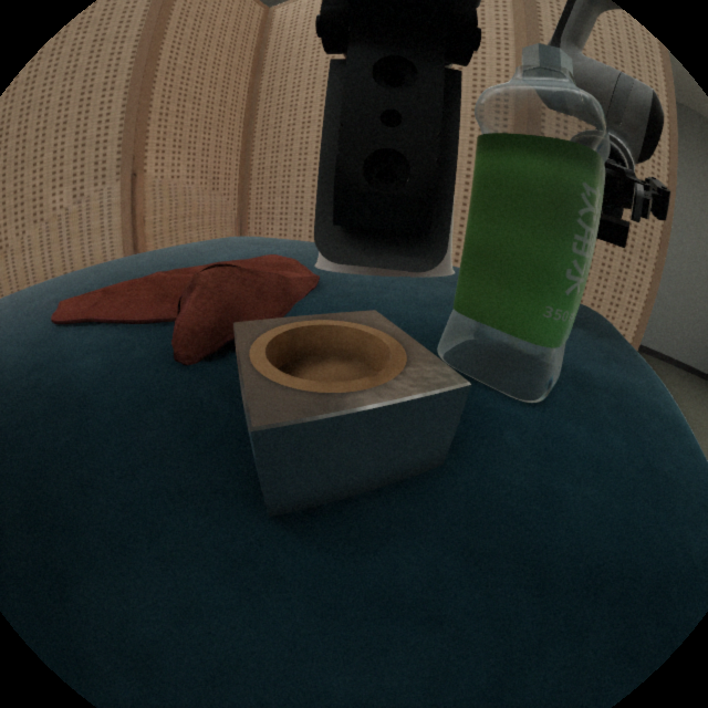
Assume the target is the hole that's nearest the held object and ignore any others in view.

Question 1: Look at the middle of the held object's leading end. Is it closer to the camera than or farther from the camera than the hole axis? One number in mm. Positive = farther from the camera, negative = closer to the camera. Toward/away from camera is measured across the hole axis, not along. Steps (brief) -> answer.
Lower end at (385, 265), hole at (328, 348)
Gap along the axis ≈ 23.6 mm
Pushed straight in, it lands at (374, 354)
Its miss has a component of 2.3 px closer to the camera
Scale that way ≈ 1.71 px/mm
Offset = 2.3 / 1.71 = 1.3 mm
Answer: -1.3

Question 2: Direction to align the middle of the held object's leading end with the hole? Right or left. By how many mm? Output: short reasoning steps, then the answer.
Lower end at (385, 265), hole at (328, 348)
Gap along the axis ≈ 23.6 mm
Pushed straight in, it lands at (374, 354)
Its miss has a component of 46.7 px right
Scale that way ≈ 3.77 px/mm
Offset = 46.7 / 3.77 = 12.4 mm
Answer: 12.4 mm left

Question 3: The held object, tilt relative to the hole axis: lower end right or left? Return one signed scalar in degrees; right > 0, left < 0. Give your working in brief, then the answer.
Lower end at (385, 265)
10 mm back along its center line: (386, 223)
If it were straight, that would be at (389, 223)
The difference has a component of 2.7 px left
At about 4.36 px/mm, that's 2.7 / 4.36 = 0.6 mm
Its back end leans asin(0.6 / 10) = 3° that way, so its lower end points right
Answer: 3

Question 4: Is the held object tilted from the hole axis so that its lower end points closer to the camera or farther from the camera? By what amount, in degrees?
3° closer
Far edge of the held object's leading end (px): (381, 258)
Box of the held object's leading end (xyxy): [315, 258, 455, 277]
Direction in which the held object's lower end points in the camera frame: [-0.02, 0.91, 0.41]
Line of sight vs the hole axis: 63°
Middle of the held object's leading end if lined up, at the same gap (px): (333, 260)
